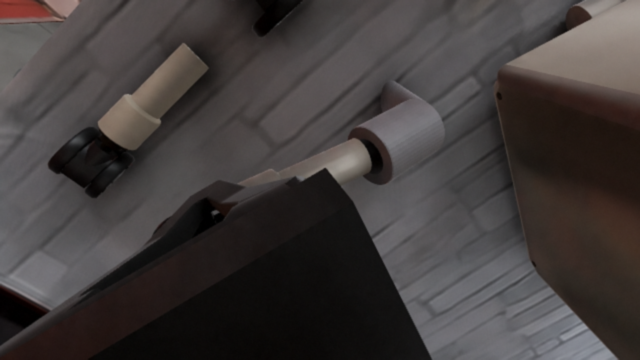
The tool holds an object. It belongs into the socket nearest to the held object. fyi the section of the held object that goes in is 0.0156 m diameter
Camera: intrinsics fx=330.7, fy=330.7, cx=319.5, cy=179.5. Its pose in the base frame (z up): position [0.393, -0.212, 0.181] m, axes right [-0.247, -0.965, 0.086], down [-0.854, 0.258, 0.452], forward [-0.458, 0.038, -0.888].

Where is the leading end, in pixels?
[361, 155]
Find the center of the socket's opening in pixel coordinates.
[368, 156]
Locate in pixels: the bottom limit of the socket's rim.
[378, 174]
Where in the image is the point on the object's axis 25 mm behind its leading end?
[309, 179]
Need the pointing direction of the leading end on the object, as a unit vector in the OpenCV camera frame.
[0.88, -0.41, 0.25]
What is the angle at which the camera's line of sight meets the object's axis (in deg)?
67 degrees
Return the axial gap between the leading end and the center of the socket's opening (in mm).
1.7 mm
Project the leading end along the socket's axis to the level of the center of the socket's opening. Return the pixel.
[364, 153]
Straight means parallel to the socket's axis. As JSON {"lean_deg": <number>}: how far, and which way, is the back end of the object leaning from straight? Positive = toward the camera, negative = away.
{"lean_deg": -10}
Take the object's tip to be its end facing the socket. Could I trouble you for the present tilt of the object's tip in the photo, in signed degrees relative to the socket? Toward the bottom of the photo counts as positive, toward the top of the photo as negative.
+5°
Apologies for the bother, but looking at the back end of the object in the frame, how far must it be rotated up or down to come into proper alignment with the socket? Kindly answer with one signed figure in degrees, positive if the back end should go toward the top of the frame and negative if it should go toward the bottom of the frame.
-5°
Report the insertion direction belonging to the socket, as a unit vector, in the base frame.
[0.00, -0.86, -0.51]
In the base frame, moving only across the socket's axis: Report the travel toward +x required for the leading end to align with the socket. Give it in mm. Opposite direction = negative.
-1.1
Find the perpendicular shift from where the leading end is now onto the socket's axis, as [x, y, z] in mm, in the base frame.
[-1.1, -1.2, 2.0]
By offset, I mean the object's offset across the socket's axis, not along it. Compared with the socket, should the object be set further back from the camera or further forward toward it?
Further forward
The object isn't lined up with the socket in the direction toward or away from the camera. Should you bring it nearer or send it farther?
Nearer
